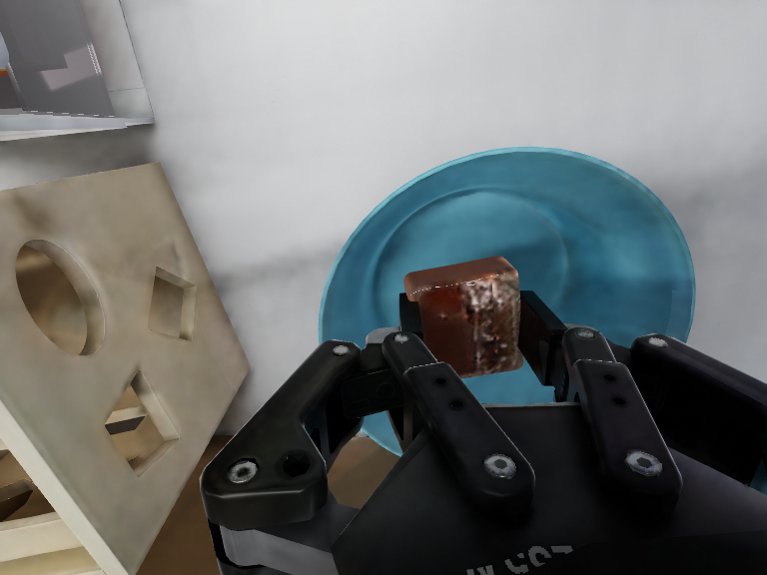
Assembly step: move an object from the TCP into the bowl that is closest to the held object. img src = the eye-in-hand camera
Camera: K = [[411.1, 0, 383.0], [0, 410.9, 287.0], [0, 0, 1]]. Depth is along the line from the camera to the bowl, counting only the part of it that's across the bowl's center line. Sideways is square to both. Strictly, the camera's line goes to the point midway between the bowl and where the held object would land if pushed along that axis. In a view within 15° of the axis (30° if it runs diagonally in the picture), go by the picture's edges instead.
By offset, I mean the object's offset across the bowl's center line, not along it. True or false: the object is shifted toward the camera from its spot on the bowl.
True

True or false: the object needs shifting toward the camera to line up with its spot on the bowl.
False

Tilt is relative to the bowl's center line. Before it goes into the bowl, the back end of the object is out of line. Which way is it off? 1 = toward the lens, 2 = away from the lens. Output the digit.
1

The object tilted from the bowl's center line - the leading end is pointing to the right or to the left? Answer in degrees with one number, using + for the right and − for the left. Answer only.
-2

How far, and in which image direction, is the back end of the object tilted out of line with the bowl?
2° to the right

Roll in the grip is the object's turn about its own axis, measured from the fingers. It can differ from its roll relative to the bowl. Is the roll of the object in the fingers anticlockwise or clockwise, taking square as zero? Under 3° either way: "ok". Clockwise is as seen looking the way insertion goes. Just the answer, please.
anticlockwise

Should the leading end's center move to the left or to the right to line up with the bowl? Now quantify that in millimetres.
right, 13 mm

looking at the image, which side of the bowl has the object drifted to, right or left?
left
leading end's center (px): x=458, y=313
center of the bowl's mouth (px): x=501, y=339
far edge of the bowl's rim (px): x=555, y=462
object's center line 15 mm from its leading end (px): x=464, y=327
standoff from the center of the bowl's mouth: 13 mm
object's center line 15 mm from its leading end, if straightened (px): x=464, y=329
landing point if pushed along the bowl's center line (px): x=453, y=300
